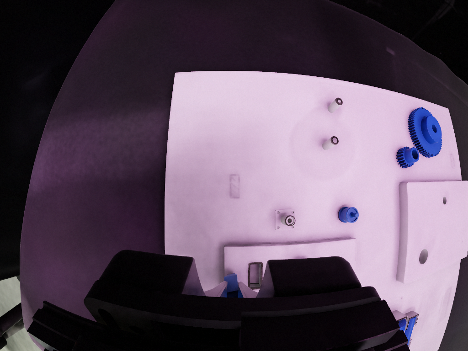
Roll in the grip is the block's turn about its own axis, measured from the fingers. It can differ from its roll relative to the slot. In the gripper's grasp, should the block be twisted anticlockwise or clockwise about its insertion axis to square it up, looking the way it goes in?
Clockwise
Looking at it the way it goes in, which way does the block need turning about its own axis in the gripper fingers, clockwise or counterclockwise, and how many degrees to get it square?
15° clockwise
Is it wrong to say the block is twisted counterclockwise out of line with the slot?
No
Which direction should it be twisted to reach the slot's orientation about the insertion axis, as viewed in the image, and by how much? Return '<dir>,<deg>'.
clockwise,14
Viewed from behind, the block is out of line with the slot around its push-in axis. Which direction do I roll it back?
Clockwise
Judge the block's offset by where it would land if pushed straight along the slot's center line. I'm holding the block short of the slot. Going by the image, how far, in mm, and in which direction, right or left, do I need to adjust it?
18.0 mm, right
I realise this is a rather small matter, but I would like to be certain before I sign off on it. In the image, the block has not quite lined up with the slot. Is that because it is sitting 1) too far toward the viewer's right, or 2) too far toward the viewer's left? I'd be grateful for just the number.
2
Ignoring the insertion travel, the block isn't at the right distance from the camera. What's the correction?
Bring it closer to the camera.
